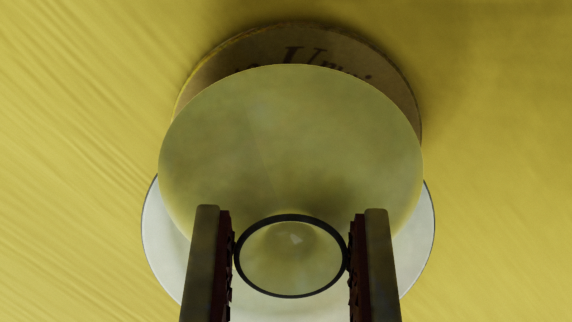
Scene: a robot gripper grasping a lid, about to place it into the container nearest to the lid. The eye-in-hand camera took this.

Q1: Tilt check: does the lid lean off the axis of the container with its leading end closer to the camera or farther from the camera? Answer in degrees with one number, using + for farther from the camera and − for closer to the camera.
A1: -4

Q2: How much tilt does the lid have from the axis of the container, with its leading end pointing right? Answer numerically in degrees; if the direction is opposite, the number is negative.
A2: 1

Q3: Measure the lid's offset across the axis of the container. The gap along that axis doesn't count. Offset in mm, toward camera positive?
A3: 23.3 mm

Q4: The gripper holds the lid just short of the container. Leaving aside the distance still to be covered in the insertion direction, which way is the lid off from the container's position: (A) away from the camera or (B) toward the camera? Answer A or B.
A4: B

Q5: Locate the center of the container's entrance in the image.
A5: [288, 240]

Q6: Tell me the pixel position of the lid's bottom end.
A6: [290, 182]

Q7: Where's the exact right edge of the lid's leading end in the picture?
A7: [422, 179]

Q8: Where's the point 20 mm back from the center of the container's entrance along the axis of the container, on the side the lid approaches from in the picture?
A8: [289, 286]

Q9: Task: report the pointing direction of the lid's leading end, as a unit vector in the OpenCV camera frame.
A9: [0.00, -0.58, 0.82]

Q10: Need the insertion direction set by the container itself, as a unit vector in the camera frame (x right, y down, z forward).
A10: [-0.01, -0.53, 0.85]

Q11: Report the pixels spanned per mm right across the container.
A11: 3.2

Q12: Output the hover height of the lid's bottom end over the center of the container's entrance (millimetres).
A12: 2.4 mm

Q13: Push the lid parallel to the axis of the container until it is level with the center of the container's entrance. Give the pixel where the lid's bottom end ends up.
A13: [290, 177]

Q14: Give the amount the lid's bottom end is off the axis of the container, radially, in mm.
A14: 23.3 mm
